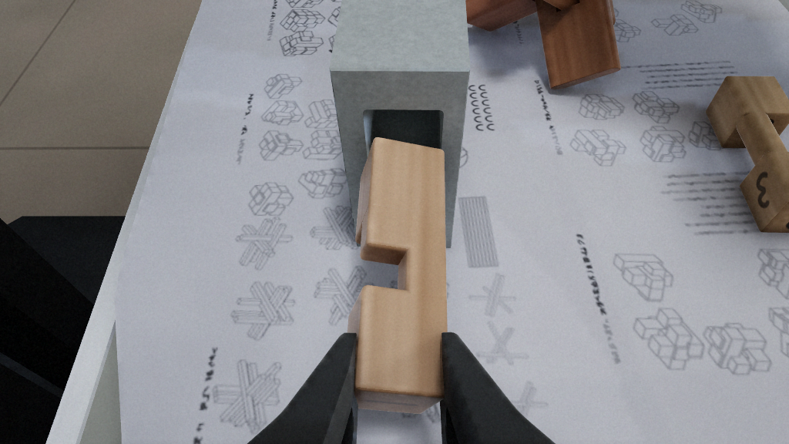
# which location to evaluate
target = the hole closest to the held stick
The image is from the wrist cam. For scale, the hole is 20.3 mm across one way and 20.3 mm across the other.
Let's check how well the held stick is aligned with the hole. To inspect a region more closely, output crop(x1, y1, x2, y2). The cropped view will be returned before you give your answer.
crop(150, 4, 590, 444)
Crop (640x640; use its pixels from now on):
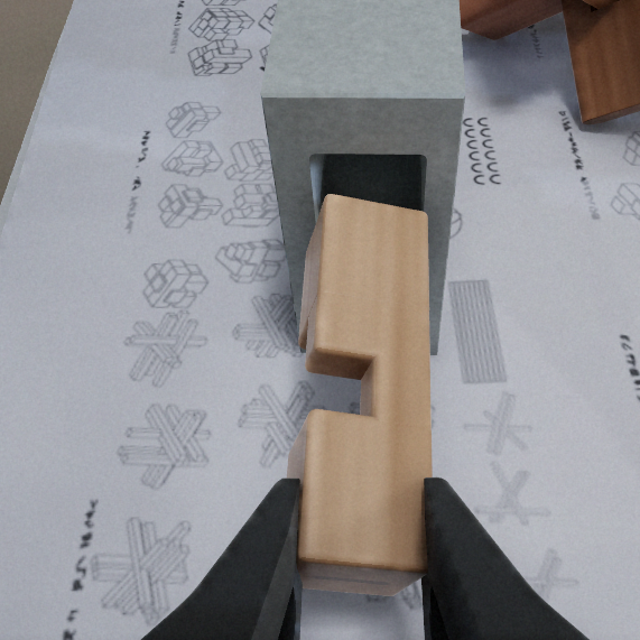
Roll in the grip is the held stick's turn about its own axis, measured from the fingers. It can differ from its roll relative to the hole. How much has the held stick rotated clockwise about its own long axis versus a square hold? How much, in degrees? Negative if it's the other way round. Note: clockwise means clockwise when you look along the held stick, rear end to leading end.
14
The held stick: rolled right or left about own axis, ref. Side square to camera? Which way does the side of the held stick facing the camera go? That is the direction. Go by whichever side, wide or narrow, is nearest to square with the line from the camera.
right
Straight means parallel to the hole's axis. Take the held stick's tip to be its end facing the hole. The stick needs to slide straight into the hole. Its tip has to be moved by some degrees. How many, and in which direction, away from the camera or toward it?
5 degrees, away from the camera.
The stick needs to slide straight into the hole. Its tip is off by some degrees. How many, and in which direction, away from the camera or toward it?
5 degrees, toward the camera.
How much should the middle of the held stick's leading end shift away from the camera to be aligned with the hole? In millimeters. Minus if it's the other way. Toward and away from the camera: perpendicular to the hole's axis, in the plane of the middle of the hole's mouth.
-5
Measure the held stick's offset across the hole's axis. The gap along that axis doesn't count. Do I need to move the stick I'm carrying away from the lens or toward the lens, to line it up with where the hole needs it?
I need to move it toward the lens.
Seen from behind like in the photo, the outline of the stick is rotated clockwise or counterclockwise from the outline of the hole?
clockwise
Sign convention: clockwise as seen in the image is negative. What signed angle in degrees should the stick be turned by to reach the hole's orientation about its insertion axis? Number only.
16
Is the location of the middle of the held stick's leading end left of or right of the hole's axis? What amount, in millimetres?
0 mm
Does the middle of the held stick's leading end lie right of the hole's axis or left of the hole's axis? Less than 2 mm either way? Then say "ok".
ok
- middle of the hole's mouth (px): [368, 196]
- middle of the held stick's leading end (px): [364, 231]
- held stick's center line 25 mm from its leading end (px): [360, 350]
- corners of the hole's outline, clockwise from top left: [308, 153], [427, 154], [422, 235], [316, 234]
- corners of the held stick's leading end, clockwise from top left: [325, 189], [429, 209], [398, 268], [305, 251]
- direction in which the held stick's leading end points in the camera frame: [0.04, -0.85, 0.52]
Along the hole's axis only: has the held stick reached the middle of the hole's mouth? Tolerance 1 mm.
no
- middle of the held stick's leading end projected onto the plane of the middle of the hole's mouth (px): [365, 215]
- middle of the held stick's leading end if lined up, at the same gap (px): [367, 212]
